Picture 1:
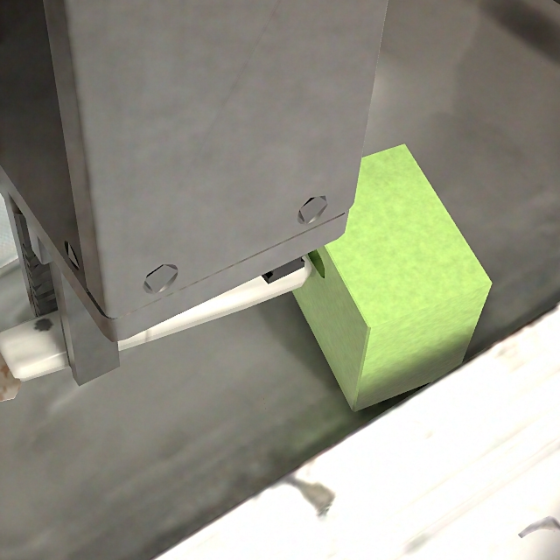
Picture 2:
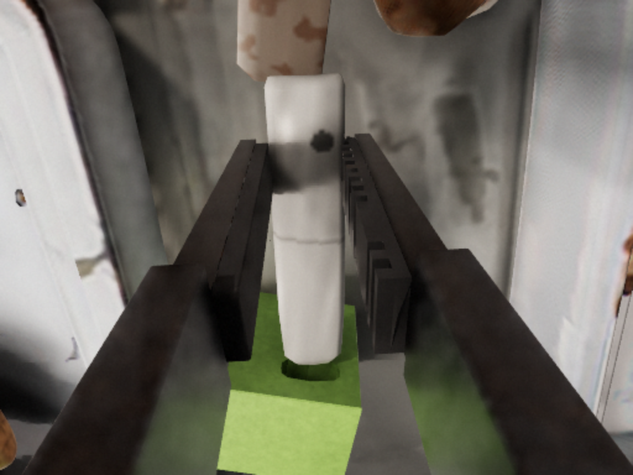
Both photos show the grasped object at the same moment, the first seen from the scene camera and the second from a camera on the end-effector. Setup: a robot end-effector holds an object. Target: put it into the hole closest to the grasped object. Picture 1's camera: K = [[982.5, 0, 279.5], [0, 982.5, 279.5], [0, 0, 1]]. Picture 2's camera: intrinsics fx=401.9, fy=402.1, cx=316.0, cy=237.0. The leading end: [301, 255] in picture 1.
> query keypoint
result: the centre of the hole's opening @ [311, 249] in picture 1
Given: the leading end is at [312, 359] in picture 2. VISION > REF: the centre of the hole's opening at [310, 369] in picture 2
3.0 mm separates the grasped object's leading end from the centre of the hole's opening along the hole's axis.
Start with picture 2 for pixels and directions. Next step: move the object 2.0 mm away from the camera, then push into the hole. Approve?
No. That move goes the wrong way. Swing the object's back end 7° right and 14° away from the camera, pivoting on its leading end. Move the object 2.0 mm toward the camera. Then push it straight in.
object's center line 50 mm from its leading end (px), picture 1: [159, 303]
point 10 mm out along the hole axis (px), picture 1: [281, 260]
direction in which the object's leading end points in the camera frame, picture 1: [0.83, -0.29, 0.47]
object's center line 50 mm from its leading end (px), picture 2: [311, 252]
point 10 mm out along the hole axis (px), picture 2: [314, 347]
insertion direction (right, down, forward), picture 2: [-0.14, 0.89, 0.43]
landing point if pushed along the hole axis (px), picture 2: [311, 365]
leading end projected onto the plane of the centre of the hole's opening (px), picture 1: [310, 252]
